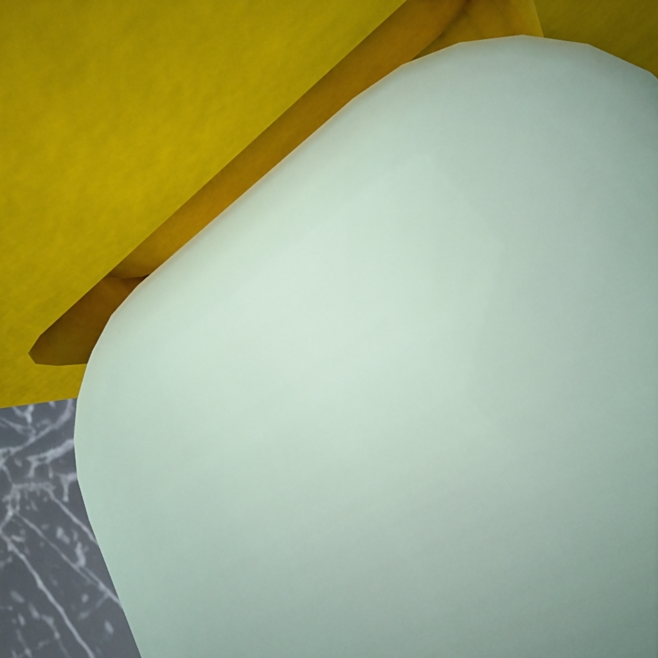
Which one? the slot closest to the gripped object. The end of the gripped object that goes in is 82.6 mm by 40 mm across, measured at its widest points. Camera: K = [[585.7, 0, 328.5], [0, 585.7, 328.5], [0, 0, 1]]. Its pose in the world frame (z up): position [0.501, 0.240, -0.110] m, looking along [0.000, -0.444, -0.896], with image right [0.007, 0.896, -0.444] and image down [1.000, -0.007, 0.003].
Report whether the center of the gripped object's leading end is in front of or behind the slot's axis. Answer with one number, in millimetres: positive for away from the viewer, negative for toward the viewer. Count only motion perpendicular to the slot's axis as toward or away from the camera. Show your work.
Leading end at x=297, y=216, slot at x=286, y=220
Gap along the axis ≈ 2.3 mm
Pushed straight in, it lands at x=290, y=203
Its miss has a component of 12.9 px toward the viewer
Scale that way ≈ 2.95 px/mm
Offset = 12.9 / 2.95 = 4.4 mm
Answer: -4.4
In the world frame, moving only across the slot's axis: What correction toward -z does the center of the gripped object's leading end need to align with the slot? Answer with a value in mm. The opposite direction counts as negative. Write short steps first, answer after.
Move to the right ≈ -1.8 mm, along [-0.48, 0.80, -0.36]
Move away from the viewer ≈ 4.4 mm, along [0.18, -0.30, -0.93]
z: -1.8 × -0.36 + 4.4 × -0.93 = -3.4 mm
Answer: 3.4
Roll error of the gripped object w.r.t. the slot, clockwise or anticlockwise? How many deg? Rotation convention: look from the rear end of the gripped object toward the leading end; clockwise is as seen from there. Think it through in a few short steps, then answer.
Across its leading end, its midline runs from x=177, y=313 to x=450, y=93
Matched to the slot, that would run from x=177, y=313 to x=450, y=93
So it's rolled about 0°
Answer: 0 deg
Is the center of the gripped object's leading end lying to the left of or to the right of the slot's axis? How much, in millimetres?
1.8 mm right
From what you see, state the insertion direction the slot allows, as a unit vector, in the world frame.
[-0.86, -0.52, 0.00]
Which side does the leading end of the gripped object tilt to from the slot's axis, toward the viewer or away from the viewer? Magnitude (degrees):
1 deg away
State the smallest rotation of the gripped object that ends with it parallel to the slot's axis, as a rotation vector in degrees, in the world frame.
[-1, 1, 0]
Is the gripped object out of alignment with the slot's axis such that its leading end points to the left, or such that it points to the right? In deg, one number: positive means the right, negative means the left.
1
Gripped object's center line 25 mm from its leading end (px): x=382, y=370
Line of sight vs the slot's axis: 66 deg
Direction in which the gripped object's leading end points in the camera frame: [-0.46, -0.85, 0.25]
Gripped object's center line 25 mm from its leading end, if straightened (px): x=384, y=369
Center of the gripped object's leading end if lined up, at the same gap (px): x=292, y=233
